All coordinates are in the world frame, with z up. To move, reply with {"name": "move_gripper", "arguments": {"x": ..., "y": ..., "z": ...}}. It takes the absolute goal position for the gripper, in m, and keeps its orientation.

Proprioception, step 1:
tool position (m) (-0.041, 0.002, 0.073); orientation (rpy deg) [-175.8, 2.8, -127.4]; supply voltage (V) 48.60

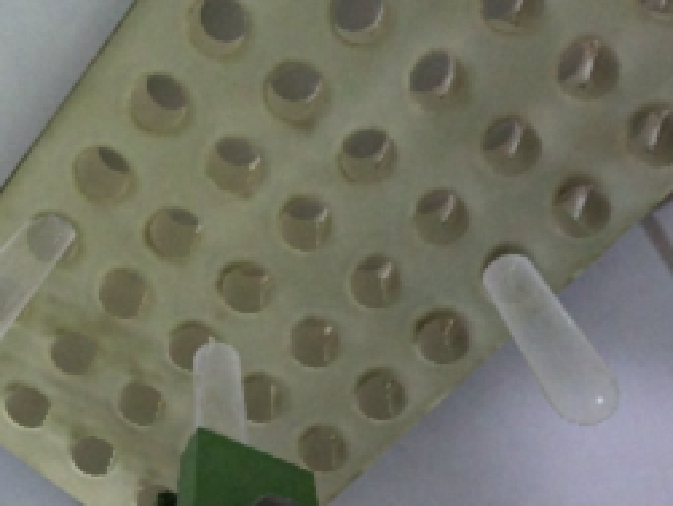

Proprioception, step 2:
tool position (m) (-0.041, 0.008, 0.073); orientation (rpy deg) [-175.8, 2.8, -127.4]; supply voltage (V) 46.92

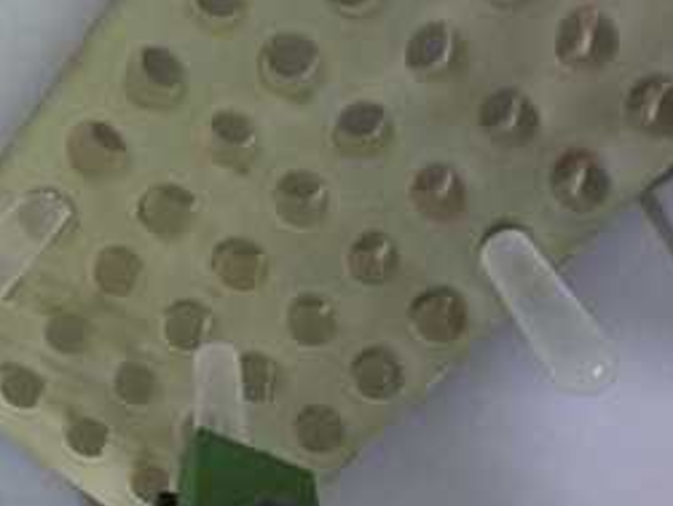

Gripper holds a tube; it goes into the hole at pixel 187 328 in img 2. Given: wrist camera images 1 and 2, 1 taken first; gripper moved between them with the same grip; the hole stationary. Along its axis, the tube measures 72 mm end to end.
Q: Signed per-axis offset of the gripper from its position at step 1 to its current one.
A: (0.000, 0.006, 0.000)
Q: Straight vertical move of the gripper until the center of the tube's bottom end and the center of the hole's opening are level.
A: {"name": "move_gripper", "arguments": {"x": -0.041, "y": 0.008, "z": 0.072}}
